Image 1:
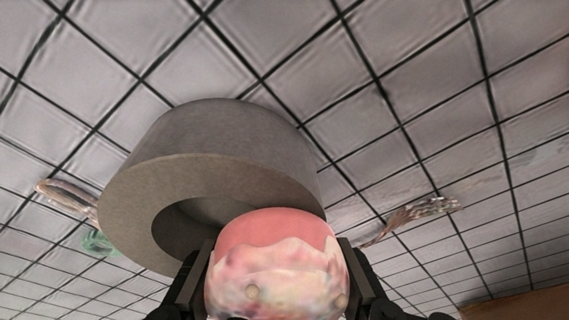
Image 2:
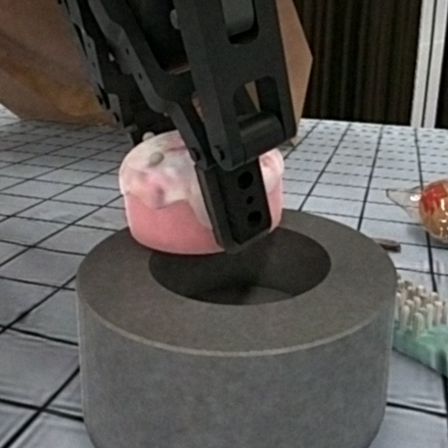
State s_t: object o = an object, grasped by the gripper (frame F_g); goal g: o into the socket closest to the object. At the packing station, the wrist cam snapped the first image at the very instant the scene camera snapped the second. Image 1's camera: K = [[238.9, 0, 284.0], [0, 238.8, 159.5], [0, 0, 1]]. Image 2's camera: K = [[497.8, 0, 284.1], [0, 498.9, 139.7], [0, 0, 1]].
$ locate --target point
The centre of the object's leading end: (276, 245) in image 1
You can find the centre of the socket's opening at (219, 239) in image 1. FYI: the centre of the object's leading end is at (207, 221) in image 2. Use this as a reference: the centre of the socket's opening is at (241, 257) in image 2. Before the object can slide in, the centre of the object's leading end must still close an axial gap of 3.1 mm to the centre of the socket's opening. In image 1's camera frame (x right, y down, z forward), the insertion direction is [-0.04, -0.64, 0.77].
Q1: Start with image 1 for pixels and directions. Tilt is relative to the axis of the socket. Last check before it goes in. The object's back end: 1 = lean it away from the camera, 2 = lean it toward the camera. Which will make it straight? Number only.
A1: 1
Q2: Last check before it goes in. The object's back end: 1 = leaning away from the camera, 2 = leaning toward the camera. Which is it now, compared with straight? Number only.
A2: 2
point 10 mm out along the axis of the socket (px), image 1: (215, 256)
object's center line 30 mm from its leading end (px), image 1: (278, 304)
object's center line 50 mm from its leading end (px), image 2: (199, 108)
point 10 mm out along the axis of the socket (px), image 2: (241, 232)
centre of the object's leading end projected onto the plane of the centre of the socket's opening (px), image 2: (207, 228)
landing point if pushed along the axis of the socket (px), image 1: (276, 240)
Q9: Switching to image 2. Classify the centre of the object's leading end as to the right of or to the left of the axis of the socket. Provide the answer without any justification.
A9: left
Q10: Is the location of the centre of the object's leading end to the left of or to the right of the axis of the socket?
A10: left
